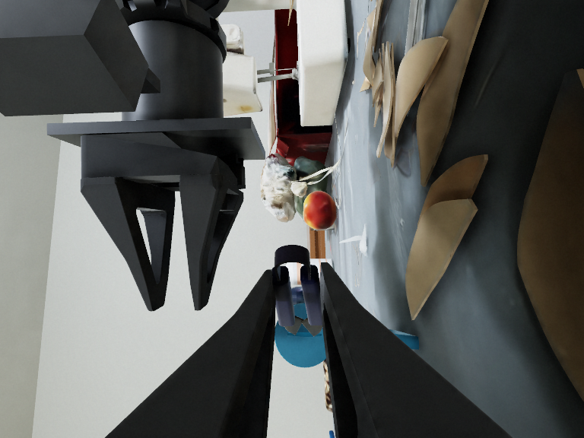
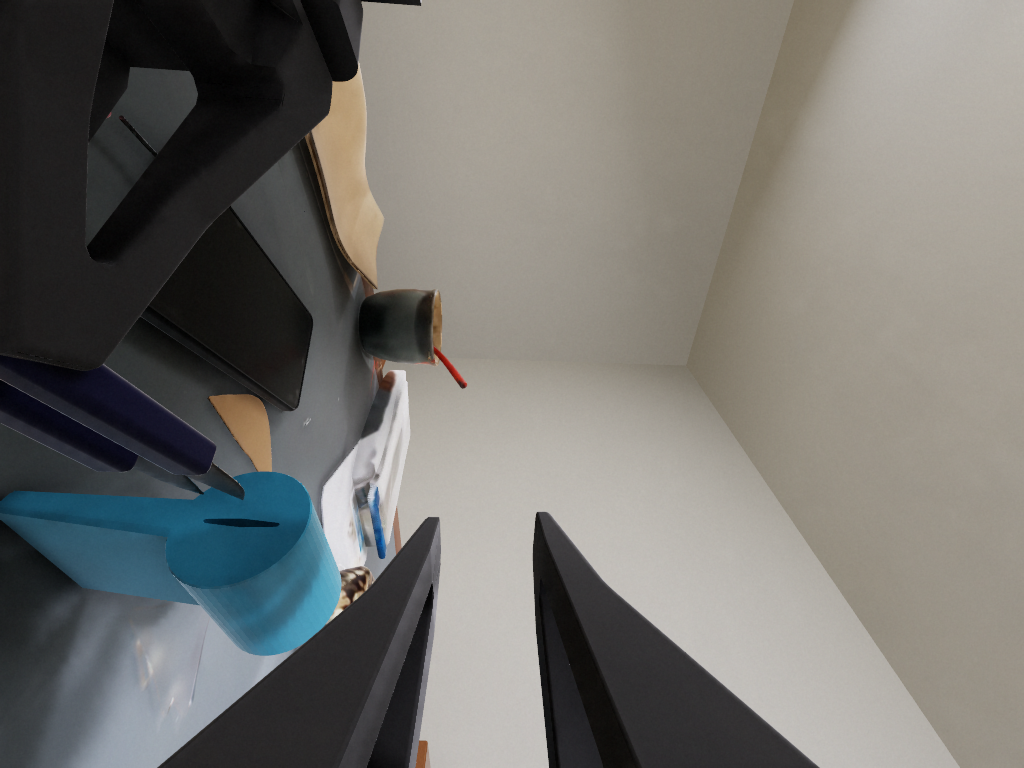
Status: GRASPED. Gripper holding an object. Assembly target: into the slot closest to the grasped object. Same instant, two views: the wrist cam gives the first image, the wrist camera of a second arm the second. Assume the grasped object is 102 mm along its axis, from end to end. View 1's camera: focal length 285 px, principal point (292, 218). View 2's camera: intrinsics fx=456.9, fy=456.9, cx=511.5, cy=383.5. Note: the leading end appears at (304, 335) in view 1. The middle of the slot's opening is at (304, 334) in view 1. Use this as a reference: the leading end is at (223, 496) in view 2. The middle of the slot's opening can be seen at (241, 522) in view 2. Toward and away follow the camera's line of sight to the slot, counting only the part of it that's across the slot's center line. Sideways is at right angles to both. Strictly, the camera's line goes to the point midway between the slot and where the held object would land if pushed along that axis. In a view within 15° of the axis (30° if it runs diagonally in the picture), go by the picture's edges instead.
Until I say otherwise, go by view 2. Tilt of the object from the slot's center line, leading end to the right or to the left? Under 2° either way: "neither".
Right
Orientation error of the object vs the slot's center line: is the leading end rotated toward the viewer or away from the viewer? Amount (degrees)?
Away, 17°
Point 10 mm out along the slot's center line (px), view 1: (304, 336)
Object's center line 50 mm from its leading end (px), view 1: (300, 307)
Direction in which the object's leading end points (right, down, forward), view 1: [0.08, 0.60, 0.80]
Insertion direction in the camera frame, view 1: [0.02, 0.28, 0.96]
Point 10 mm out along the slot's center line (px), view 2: (229, 503)
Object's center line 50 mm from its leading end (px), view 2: (105, 425)
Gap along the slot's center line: 14.3 mm
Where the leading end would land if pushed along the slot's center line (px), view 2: (240, 524)
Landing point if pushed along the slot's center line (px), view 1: (304, 333)
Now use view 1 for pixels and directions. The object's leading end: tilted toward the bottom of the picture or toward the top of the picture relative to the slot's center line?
Down
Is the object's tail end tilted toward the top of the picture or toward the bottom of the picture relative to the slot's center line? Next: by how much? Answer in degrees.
Up, 20°
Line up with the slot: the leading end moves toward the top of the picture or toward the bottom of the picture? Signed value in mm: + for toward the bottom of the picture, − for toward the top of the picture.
0.7
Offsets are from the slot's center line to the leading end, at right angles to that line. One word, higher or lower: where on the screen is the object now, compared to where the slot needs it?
higher
